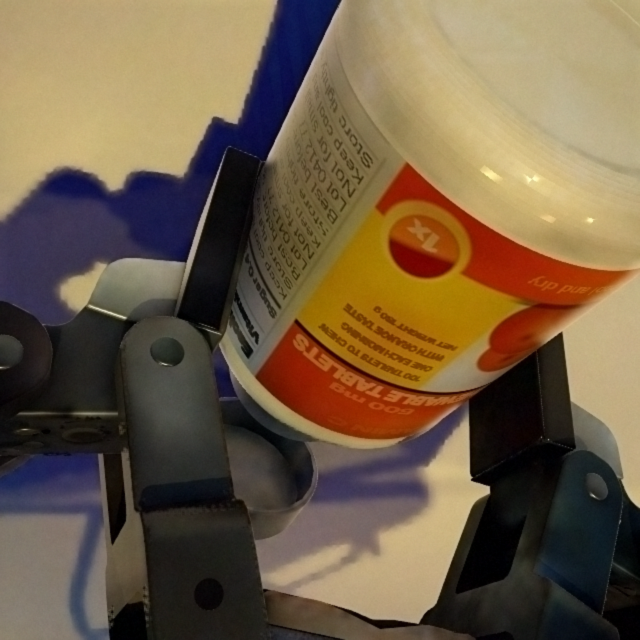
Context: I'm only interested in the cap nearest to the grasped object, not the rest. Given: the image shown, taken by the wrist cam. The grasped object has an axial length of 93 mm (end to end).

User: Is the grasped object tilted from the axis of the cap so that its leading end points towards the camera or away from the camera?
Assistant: Away
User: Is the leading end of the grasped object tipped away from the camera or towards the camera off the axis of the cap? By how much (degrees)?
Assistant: Away, 19°
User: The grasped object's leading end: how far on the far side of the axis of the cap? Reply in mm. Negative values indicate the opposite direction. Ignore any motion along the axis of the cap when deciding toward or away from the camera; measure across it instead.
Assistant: -4
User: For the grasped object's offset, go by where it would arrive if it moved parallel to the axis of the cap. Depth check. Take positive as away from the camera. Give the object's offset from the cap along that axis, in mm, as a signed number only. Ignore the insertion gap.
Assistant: -4
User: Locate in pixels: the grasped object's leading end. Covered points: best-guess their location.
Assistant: (299, 372)
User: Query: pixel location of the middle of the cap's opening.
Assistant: (252, 451)
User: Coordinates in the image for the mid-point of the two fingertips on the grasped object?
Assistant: (381, 236)
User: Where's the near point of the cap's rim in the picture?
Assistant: (224, 496)
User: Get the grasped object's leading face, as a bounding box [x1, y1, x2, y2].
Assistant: [229, 310, 365, 441]
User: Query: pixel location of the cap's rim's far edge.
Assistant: (276, 413)
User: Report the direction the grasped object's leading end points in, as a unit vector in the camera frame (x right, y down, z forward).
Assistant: [-0.39, 0.51, 0.76]
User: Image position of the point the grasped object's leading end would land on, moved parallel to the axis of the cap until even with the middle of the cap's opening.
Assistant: (244, 460)
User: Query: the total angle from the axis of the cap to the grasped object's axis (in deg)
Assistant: 20°
